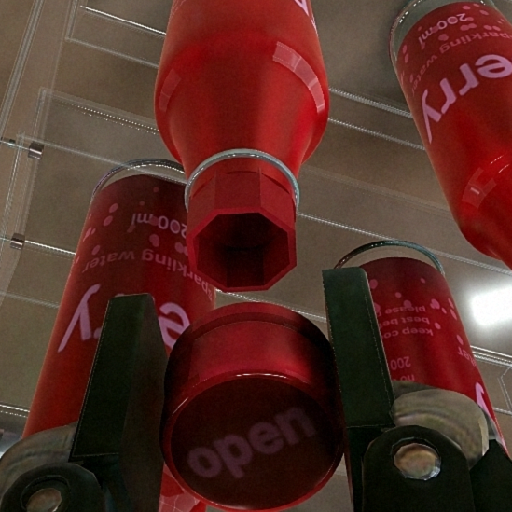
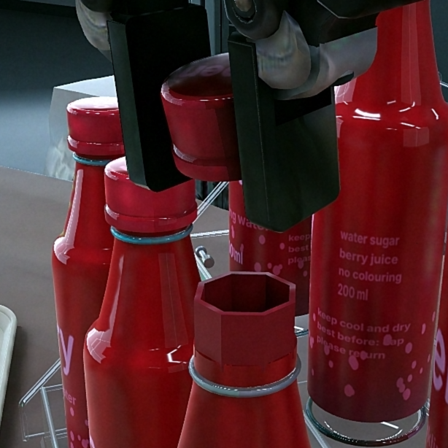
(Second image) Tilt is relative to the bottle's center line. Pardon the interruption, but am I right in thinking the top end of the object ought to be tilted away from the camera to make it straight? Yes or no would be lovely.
Yes
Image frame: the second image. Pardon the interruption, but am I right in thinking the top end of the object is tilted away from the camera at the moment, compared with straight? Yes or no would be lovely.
No
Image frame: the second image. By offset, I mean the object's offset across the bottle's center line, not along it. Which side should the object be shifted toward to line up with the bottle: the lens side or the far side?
the lens side
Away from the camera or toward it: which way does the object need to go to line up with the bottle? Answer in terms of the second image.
toward
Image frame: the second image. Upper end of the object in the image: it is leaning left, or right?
left
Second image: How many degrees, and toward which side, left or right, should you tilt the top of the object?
11 degrees, right
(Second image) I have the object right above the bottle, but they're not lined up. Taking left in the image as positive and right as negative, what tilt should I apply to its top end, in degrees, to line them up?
-11°
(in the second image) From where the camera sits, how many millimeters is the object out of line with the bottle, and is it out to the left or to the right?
0.8 mm, to the left
